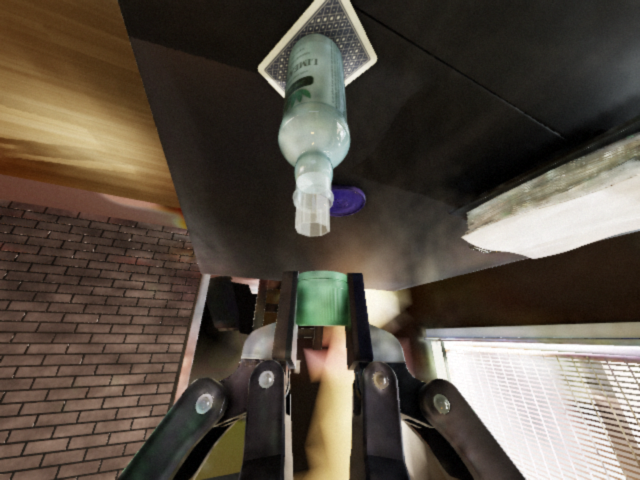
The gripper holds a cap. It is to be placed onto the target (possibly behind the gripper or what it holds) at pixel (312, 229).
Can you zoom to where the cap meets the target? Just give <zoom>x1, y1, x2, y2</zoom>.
<zoom>230, 160, 400, 330</zoom>
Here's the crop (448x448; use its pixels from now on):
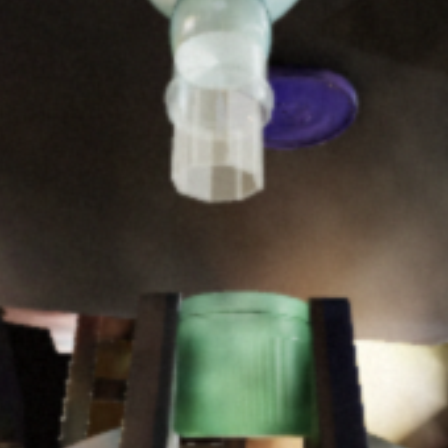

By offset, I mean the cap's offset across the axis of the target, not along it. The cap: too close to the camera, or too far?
Too close

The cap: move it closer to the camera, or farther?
Farther

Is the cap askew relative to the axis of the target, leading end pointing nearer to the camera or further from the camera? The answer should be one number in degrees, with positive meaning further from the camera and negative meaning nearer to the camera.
-1

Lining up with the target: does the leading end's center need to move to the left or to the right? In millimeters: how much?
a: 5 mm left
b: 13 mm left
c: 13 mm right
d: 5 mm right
a
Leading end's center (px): (242, 307)
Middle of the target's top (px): (218, 183)
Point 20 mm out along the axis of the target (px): (216, 270)
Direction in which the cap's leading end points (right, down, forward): [0.01, -0.92, 0.39]
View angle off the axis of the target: 64 deg
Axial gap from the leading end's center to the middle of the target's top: 30 mm
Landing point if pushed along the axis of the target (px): (242, 169)
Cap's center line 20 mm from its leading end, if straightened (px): (242, 420)
